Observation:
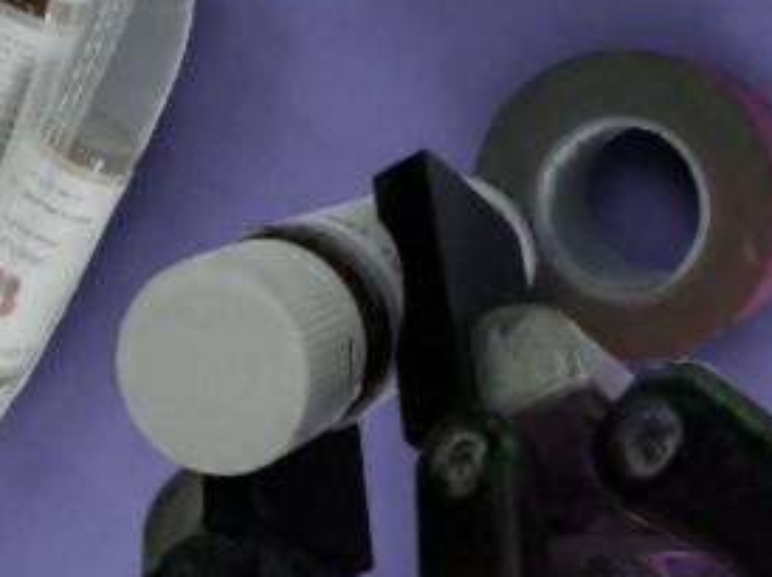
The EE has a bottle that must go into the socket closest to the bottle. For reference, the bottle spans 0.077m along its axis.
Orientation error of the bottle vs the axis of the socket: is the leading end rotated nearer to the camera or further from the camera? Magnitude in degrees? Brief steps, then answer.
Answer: Leading end at [466, 250]
50 mm back along its center line: [325, 315]
If it were straight, that would be at [293, 297]
The difference has a component of 25.7 px nearer to the camera
At about 7.45 px/mm, that's 25.7 / 7.45 = 3.4 mm
Its tail end leans asin(3.4 / 50) = 4° that way, so its leading end points further from the camera
Answer: 4 deg further
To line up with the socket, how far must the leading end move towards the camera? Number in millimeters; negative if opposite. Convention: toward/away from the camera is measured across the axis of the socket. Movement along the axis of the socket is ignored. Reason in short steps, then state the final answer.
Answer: Leading end at [466, 250], socket at [619, 207]
Gap along the axis ≈ 27.2 mm
Pushed straight in, it lands at [530, 233]
Its miss has a component of 92.4 px further from the camera
Scale that way ≈ 5.74 px/mm
Offset = 92.4 / 5.74 = 16.1 mm
Answer: 16.1
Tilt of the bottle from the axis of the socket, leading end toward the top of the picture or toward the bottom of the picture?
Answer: Up
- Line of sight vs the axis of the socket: 17 deg
